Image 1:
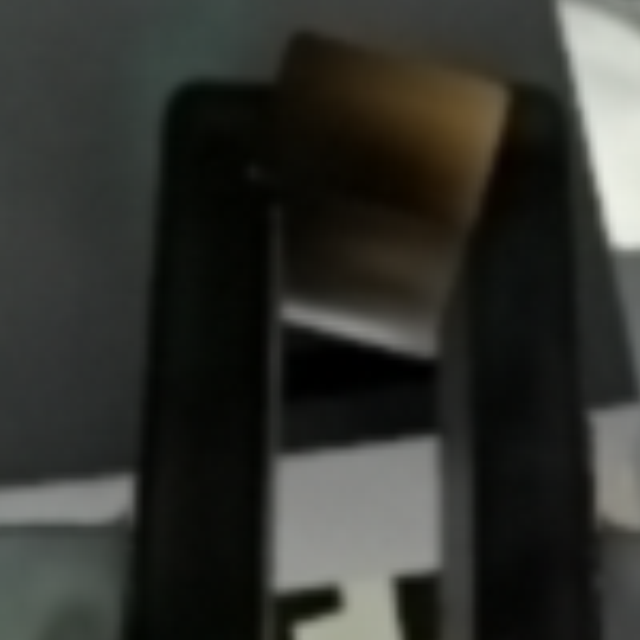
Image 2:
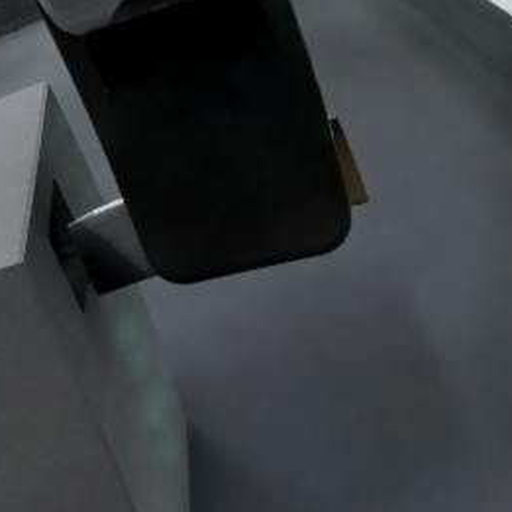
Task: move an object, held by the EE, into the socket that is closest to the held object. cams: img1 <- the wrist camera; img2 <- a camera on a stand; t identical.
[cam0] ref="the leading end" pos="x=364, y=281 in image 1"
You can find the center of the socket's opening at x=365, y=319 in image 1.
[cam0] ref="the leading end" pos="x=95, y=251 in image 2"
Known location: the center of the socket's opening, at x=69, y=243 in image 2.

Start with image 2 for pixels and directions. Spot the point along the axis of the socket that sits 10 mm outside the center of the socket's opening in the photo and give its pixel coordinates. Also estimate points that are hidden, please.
x=148, y=219

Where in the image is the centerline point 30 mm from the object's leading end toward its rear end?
x=333, y=162

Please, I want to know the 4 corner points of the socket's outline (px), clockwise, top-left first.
x=53, y=175, x=87, y=248, x=84, y=317, x=47, y=237

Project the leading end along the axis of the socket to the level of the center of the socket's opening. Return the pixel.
x=75, y=257

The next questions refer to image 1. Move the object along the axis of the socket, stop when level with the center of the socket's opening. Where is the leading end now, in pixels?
x=365, y=295

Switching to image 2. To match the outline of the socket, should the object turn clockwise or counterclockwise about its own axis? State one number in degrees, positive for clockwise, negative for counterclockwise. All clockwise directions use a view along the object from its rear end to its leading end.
-23

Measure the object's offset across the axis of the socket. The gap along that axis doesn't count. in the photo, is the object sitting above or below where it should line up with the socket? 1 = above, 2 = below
2

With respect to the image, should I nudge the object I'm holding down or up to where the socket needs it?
up

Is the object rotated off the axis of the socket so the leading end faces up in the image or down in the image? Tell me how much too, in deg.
Down, 5 degrees

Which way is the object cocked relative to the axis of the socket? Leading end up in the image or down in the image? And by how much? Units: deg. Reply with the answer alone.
Down, 5 degrees

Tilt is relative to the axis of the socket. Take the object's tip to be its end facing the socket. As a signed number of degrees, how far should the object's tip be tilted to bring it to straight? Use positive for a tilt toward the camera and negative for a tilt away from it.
+5°

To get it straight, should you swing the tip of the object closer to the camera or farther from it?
closer

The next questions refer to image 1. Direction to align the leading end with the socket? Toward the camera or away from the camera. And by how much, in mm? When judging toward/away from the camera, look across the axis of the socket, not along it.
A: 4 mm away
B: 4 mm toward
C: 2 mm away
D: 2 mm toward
D

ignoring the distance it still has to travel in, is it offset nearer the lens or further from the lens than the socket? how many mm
further from the lens, 2 mm

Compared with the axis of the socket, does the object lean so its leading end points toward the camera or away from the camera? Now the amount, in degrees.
Away, 7 degrees
